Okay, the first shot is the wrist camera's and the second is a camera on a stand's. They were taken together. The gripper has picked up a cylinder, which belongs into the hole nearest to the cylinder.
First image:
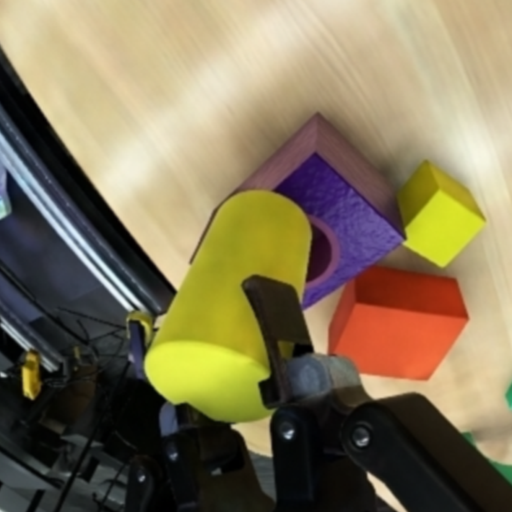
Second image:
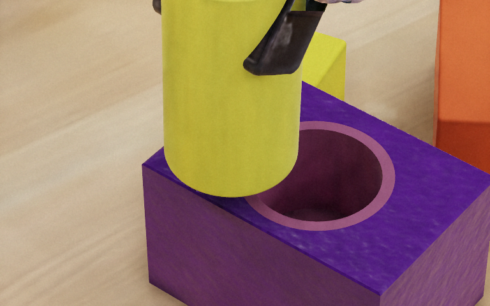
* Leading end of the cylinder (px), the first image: [262, 231]
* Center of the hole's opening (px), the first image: [289, 253]
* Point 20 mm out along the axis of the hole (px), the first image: [284, 280]
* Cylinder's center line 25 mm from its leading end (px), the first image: [250, 271]
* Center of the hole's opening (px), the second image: [316, 174]
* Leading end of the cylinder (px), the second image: [231, 150]
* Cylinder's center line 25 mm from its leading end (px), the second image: [231, 89]
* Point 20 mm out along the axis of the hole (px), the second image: [317, 126]
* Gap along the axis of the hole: 21 mm
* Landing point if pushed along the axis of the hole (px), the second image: [231, 201]
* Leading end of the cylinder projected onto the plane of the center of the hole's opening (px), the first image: [269, 204]
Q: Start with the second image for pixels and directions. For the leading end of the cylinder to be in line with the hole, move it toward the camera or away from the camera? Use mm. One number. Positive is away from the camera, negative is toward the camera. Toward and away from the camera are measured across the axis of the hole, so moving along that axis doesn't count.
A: 12
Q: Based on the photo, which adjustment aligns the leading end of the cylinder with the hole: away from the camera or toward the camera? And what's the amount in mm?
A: 12 mm away
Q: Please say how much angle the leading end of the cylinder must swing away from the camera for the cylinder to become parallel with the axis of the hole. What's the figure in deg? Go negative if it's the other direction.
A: -2
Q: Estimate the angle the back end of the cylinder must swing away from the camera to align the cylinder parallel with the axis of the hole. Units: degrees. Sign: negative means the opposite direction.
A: 2
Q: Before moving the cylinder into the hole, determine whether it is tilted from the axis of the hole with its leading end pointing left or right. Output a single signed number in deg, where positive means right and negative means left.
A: -1
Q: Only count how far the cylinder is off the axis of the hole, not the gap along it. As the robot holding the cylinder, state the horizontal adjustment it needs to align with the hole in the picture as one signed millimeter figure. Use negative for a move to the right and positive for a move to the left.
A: -26 mm
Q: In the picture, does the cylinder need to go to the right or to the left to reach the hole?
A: It needs to go to the right.
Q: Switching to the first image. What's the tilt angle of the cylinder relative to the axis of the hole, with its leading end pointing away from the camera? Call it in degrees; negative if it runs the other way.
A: -1
